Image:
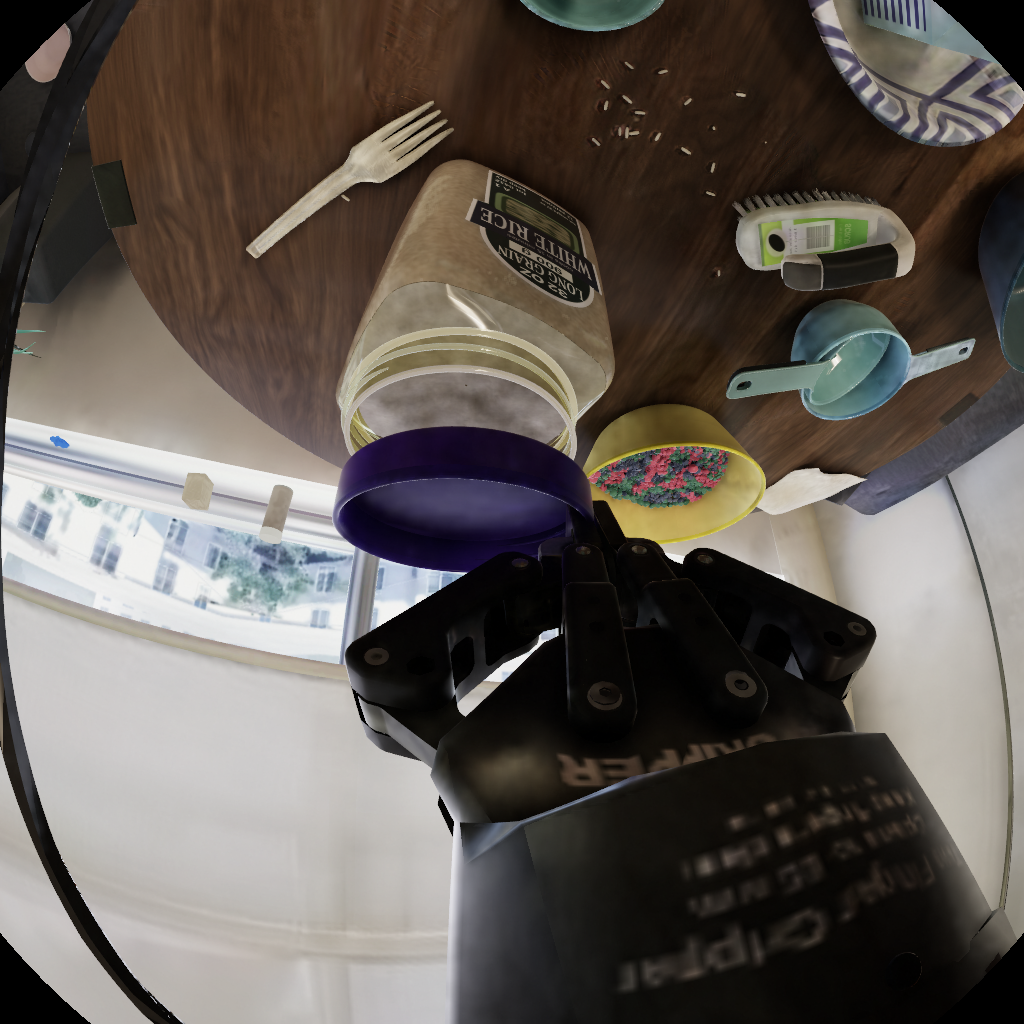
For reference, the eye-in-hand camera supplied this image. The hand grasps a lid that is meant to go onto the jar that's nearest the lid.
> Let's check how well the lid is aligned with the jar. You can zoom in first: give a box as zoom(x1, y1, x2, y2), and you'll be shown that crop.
zoom(300, 320, 720, 740)
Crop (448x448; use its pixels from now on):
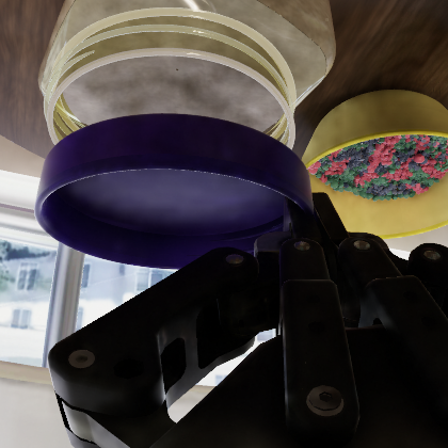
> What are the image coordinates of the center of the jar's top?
(169, 140)
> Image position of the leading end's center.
(176, 186)
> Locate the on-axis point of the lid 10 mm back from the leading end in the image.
(175, 212)
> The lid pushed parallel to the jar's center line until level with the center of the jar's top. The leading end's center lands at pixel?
(179, 153)
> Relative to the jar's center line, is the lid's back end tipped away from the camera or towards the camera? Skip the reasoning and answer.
away
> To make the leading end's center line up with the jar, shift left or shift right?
left
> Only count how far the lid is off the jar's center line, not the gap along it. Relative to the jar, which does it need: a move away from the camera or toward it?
toward
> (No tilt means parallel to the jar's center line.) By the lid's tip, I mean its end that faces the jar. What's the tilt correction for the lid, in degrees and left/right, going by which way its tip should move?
2° right
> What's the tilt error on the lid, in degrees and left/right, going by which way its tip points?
2° left
